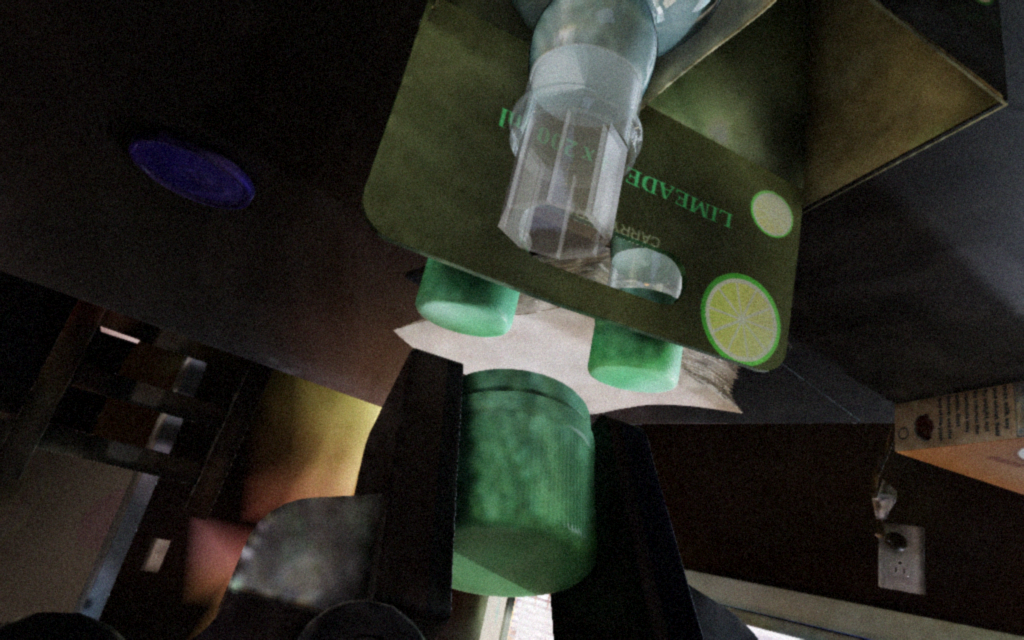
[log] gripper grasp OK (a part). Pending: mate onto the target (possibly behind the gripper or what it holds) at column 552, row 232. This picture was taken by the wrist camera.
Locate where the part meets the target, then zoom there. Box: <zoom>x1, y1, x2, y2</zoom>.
<zoom>300, 120, 820, 640</zoom>
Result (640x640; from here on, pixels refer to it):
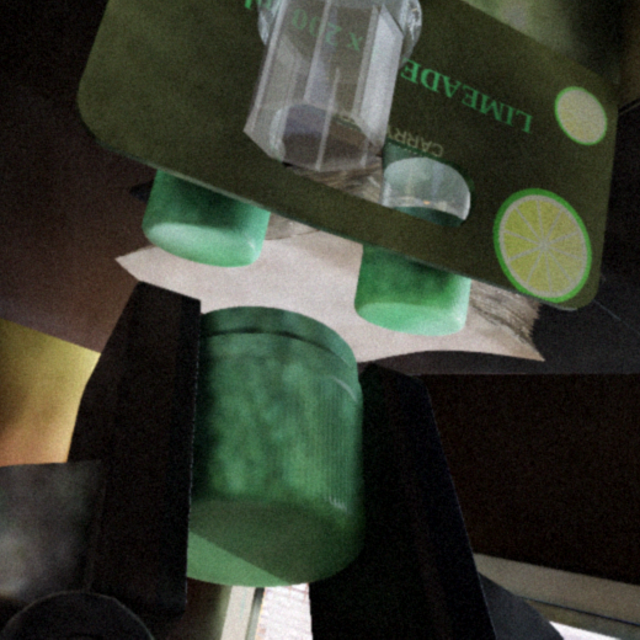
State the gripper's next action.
Swing the part's back end 7° left and 24° away from the camera, pivoting on its leading end. Shift the part 2.0 mm away from the camera. Then guide it straight on.
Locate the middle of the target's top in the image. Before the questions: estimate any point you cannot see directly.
(311, 138)
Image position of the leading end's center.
(257, 368)
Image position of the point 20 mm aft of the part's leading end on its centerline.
(247, 523)
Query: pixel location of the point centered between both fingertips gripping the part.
(252, 382)
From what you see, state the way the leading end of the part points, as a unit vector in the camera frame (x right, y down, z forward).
[0.05, -0.72, 0.70]
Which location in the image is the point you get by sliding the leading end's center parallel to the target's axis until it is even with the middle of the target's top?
(310, 130)
